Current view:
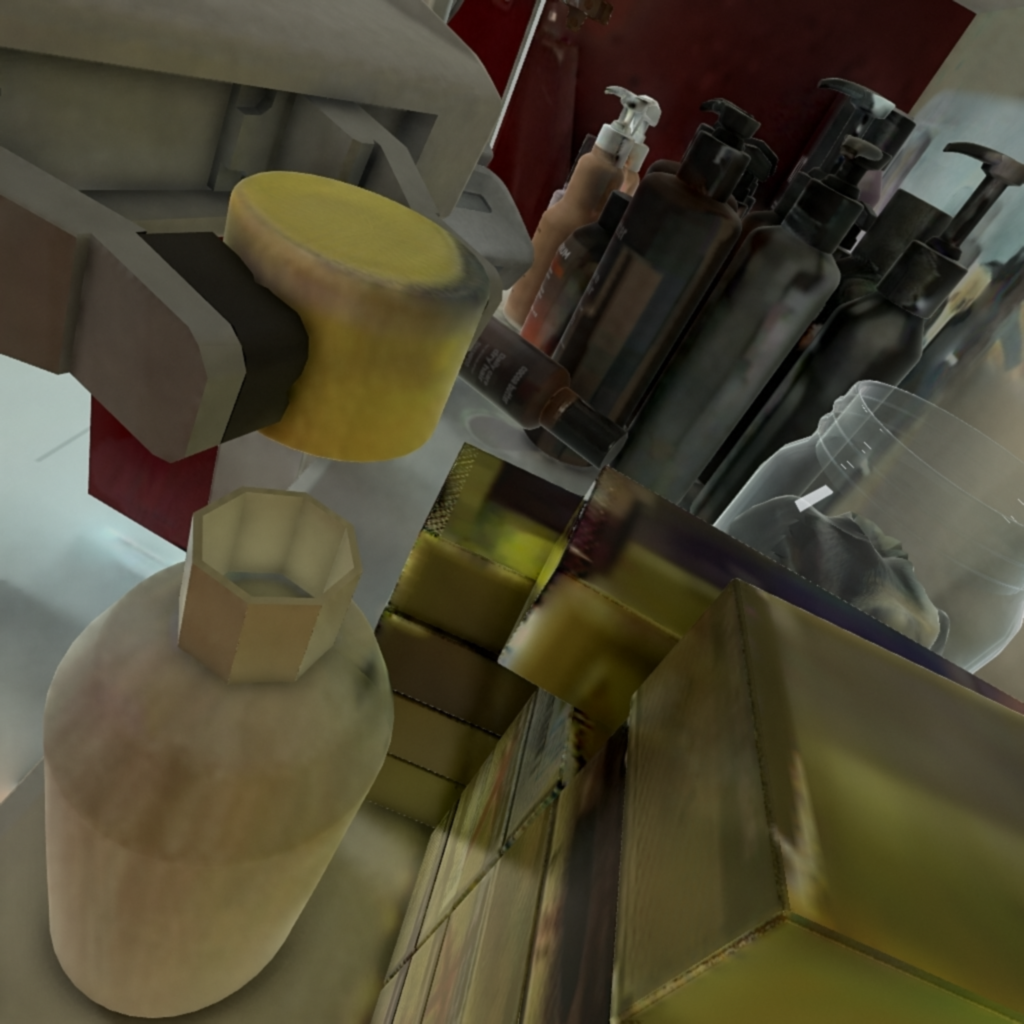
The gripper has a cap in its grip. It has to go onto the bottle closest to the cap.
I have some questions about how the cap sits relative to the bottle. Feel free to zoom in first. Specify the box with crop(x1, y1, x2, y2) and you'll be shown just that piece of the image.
crop(20, 130, 630, 740)
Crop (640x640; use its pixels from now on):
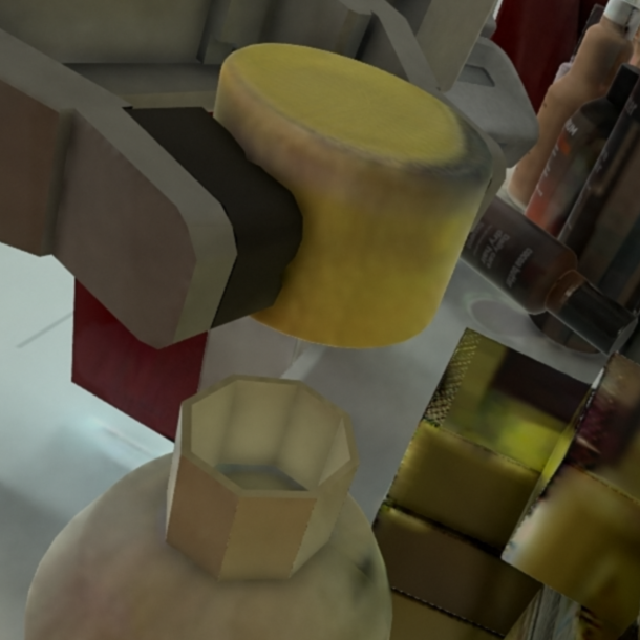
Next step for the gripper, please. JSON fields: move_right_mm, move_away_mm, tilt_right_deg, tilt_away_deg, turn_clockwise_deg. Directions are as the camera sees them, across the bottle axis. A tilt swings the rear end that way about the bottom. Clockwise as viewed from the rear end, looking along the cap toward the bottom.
{"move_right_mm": -0.6, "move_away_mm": -5.2, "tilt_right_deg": 0, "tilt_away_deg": 0, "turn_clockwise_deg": 0}
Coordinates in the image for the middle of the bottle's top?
(272, 432)
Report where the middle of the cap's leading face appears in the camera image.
(321, 274)
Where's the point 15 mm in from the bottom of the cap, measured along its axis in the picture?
(348, 180)
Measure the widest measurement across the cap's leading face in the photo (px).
252
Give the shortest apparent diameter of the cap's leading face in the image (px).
130
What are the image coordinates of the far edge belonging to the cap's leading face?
(336, 219)
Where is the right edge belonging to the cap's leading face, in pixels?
(434, 310)
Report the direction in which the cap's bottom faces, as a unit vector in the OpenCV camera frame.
[-0.40, 0.71, 0.58]
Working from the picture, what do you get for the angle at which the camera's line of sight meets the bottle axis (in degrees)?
45
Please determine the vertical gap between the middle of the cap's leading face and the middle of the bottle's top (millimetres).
27.4
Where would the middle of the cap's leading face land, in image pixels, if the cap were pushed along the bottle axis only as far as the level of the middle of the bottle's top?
(282, 411)
